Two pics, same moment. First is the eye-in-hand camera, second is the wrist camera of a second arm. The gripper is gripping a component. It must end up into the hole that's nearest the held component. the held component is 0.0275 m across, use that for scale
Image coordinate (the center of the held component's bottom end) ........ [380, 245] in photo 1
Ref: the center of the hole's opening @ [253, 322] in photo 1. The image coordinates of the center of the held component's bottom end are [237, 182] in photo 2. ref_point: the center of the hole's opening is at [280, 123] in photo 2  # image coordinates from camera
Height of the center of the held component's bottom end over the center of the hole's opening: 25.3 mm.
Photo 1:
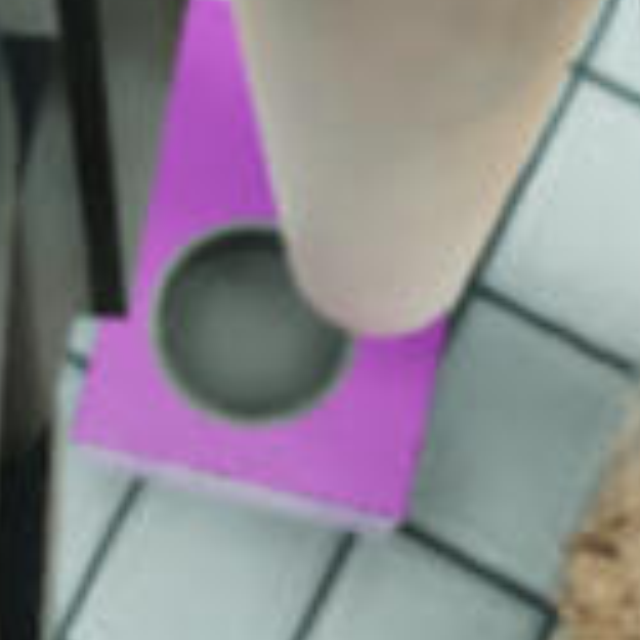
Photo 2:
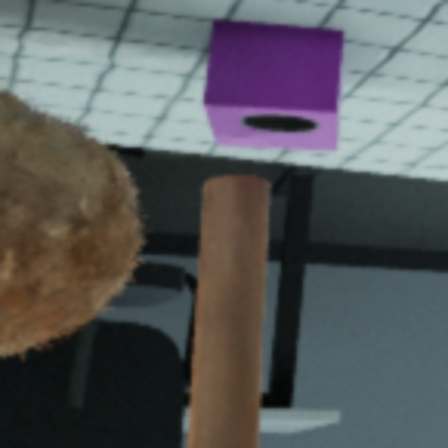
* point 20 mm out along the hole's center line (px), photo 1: [257, 297]
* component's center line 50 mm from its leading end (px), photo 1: [387, 182]
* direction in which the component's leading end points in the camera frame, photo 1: [0.09, 0.15, 0.98]
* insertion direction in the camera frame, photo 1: [0.00, 0.23, 0.97]
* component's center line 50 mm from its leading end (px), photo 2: [231, 295]
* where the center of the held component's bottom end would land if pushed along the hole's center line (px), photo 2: [243, 127]
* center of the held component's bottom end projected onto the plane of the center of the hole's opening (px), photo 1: [365, 280]
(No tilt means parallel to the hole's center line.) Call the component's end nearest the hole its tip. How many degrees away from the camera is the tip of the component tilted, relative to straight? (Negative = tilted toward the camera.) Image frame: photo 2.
6°
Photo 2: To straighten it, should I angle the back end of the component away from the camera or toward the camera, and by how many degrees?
Away from the camera, 6 degrees
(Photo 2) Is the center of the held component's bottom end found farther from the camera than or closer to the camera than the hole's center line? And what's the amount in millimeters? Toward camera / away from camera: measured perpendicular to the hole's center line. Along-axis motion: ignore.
farther, 12.1 mm
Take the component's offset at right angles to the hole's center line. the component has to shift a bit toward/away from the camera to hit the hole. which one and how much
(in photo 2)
toward, 12.1 mm
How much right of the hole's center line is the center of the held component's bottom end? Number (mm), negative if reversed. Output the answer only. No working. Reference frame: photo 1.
18.3
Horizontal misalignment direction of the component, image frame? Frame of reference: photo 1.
right
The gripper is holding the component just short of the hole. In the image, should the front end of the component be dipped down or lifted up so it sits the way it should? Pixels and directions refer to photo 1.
down
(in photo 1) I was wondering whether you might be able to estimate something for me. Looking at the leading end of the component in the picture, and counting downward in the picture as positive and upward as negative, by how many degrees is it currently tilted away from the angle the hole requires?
-4°
